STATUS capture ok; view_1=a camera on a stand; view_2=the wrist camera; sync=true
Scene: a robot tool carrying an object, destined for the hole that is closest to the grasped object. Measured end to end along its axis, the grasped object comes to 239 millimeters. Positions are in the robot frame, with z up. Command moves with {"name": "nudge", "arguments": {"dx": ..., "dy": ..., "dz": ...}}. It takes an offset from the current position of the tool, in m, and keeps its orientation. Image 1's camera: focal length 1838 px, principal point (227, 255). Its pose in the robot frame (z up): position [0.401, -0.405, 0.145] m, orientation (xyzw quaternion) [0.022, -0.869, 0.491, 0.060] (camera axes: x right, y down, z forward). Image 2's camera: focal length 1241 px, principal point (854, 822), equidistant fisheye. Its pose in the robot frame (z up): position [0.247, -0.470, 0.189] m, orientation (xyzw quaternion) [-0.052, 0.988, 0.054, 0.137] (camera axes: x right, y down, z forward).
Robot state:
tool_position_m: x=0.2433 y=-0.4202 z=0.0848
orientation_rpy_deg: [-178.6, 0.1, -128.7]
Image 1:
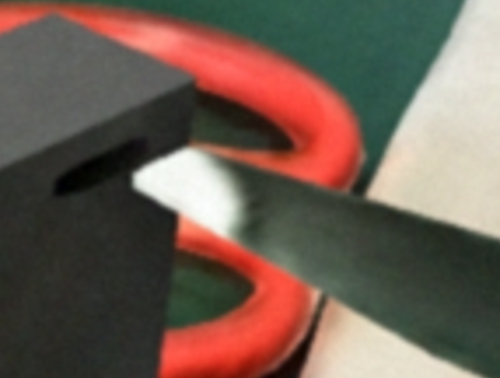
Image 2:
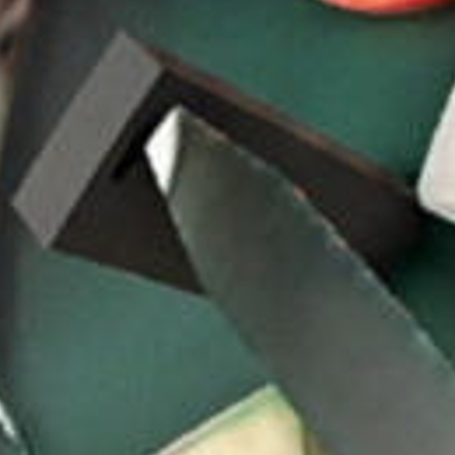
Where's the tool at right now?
x=0.2433 y=-0.4202 z=0.0848
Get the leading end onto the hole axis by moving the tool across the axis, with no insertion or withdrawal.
{"name": "nudge", "arguments": {"dx": 0.0031, "dy": 0.0039, "dz": 0.0004}}
